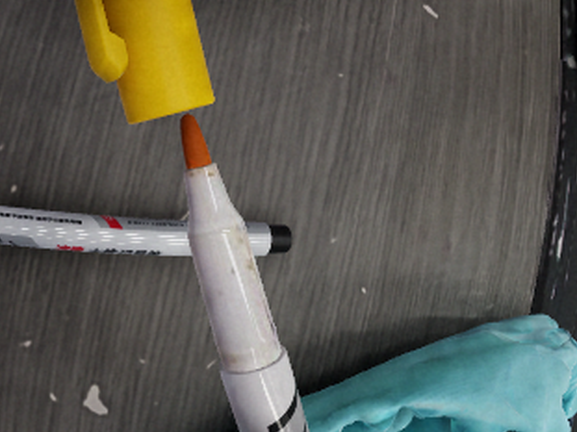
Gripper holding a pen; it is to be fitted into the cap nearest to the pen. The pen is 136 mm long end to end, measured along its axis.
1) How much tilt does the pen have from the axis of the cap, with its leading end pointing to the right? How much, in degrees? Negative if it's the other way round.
1.2
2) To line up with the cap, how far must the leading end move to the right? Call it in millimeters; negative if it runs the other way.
-1.8
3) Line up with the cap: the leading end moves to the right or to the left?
Left
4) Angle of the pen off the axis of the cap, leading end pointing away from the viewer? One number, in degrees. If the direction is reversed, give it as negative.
3.3
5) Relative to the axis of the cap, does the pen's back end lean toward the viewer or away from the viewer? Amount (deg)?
Toward, 3.3 degrees
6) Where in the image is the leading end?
(186, 114)
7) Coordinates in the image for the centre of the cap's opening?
(171, 113)
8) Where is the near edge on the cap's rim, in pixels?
(171, 114)
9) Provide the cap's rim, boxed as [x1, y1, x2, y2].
[134, 104, 208, 123]
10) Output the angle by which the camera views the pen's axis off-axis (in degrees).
87.5 degrees
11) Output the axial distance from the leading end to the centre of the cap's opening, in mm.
0.6 mm
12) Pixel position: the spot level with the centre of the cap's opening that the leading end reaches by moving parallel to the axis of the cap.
(185, 109)
